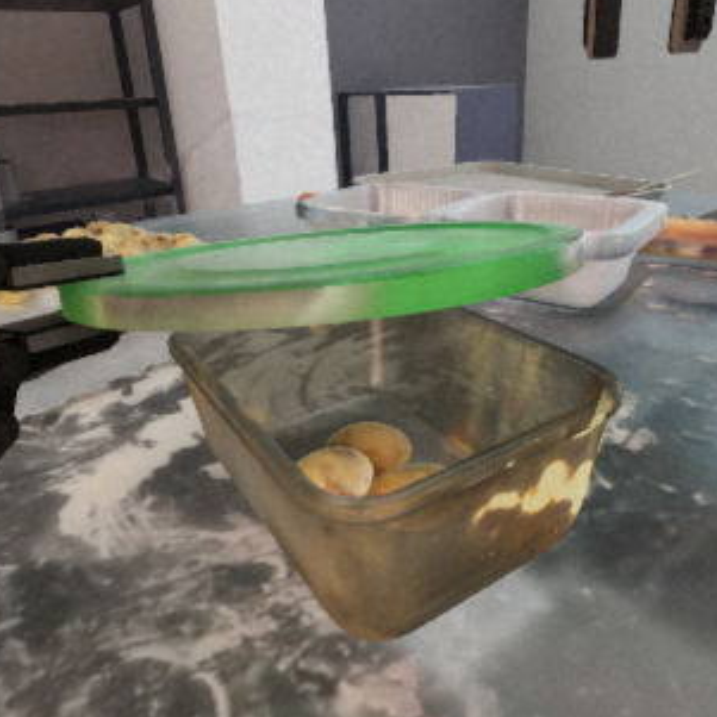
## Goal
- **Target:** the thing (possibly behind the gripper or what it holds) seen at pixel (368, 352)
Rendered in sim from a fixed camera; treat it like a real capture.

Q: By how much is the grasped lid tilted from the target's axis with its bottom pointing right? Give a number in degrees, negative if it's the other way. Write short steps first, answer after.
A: Bottom at [331, 271]
10 mm back along its center line: [329, 247]
If it were straight, that would be at [329, 247]
The difference has a component of 0.7 px left
At about 2.49 px/mm, that's 0.7 / 2.49 = 0.3 mm
Its tail end leans asin(0.3 / 10) = 2° that way, so its bottom points right
=> 2

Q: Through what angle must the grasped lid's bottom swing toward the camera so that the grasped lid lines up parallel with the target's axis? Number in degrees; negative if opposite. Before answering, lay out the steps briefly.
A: If it were straight, the grasped lid would be seen about 73° from end-on
It's seen about 82° from end-on
Its tail end leans 82 - 73 = 9° away from the camera, so its bottom points toward the camera
=> -9
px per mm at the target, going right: 2.4
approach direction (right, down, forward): [0.04, 0.93, 0.38]
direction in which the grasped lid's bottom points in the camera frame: [0.08, 0.97, 0.22]
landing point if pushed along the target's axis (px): [338, 351]
